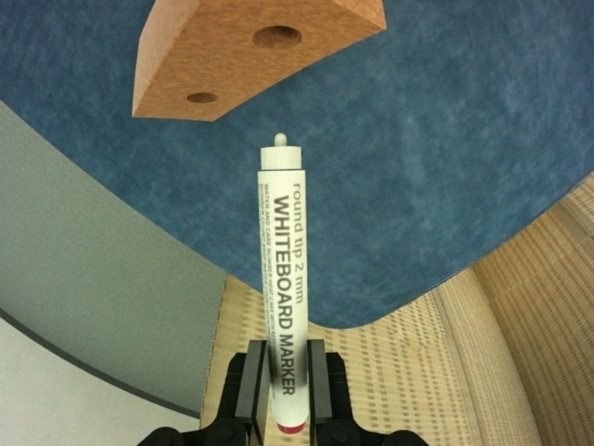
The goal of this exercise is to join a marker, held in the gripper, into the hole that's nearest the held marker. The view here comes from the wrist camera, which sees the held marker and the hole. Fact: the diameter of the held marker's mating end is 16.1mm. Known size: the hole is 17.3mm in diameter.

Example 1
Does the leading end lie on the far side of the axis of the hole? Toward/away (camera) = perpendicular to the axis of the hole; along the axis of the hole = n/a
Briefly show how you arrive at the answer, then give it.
Leading end at (280, 133), hole at (277, 38)
Gap along the axis ≈ 33.7 mm
Pushed straight in, it lands at (278, 46)
Its miss has a component of 7.7 px to the far side
Scale that way ≈ 1.32 px/mm
Offset = 7.7 / 1.32 = 5.8 mm
Answer: yes

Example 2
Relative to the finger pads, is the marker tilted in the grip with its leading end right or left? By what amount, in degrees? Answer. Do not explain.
0°

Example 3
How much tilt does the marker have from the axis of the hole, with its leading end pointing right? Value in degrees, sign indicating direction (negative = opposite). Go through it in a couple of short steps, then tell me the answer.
Leading end at (280, 133)
50 mm back along its center line: (284, 274)
If it were straight, that would be at (286, 279)
The difference has a component of 1.2 px left
At about 2.83 px/mm, that's 1.2 / 2.83 = 0.4 mm
Its tail end leans asin(0.4 / 50) = 0° that way
Answer: 0

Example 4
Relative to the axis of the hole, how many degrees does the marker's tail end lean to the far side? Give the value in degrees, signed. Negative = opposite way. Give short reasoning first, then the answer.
Leading end at (280, 133)
50 mm back along its center line: (284, 274)
If it were straight, that would be at (286, 279)
The difference has a component of 3.6 px to the far side
At about 0.7 px/mm, that's 3.6 / 0.7 = 5.1 mm
Its tail end leans asin(5.1 / 50) = 6° that way, so its leading end points to the near side
Answer: 6

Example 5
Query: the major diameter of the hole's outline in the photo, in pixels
50 px

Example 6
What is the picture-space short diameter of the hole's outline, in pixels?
24 px

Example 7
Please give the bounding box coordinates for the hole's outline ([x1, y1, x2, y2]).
[252, 25, 302, 49]

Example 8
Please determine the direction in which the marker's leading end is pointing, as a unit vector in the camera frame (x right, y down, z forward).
[-0.02, -0.98, -0.18]

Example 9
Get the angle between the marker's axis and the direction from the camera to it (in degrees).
83°

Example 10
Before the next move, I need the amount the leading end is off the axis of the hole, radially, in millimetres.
5.8 mm
